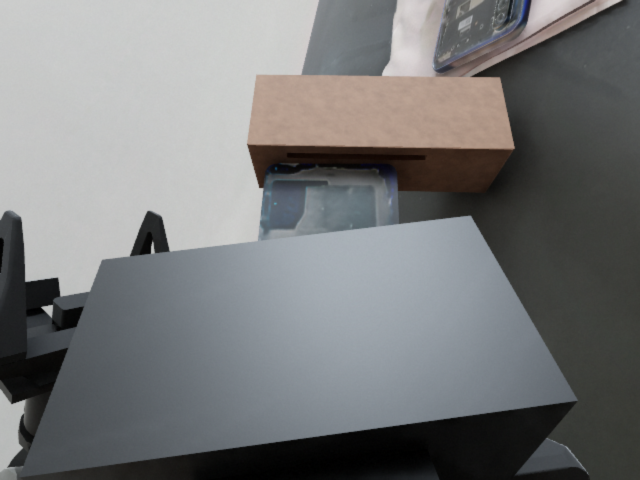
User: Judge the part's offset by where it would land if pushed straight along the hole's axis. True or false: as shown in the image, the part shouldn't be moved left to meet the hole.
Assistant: True

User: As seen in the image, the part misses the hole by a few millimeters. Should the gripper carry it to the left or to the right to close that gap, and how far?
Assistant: To the right, 14.2 mm

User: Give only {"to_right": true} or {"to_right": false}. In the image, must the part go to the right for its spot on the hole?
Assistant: {"to_right": true}

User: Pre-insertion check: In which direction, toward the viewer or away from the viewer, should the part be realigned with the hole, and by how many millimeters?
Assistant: Toward the viewer, 4.7 mm

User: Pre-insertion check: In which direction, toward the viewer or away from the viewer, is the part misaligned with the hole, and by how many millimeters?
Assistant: Away from the viewer, 4.7 mm
